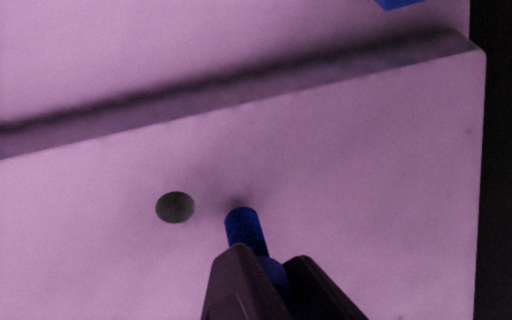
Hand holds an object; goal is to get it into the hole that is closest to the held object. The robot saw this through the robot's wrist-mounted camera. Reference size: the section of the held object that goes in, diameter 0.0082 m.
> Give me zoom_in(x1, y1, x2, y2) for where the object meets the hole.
zoom_in(130, 70, 380, 320)
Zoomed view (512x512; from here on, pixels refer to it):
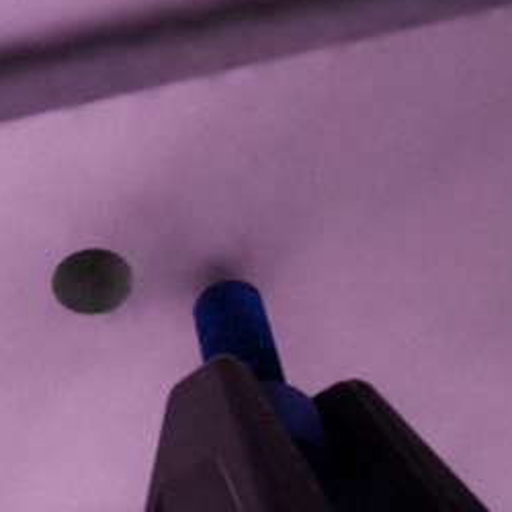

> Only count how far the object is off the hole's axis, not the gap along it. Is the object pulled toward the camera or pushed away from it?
pushed

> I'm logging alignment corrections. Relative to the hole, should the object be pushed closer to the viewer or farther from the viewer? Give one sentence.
It should be pushed closer to the viewer.
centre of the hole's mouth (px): x=93, y=283
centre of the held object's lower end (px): x=227, y=306
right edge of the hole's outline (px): x=132, y=276
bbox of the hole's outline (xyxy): [53, 250, 132, 313]
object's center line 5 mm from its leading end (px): x=233, y=333
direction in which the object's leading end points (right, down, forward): [-0.16, -0.53, 0.83]
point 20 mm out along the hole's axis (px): x=104, y=401
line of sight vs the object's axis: 39°
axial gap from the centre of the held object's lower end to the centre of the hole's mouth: 3 mm
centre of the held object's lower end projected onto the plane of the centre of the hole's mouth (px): x=223, y=288
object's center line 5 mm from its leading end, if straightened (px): x=234, y=333
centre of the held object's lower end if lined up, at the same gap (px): x=94, y=301
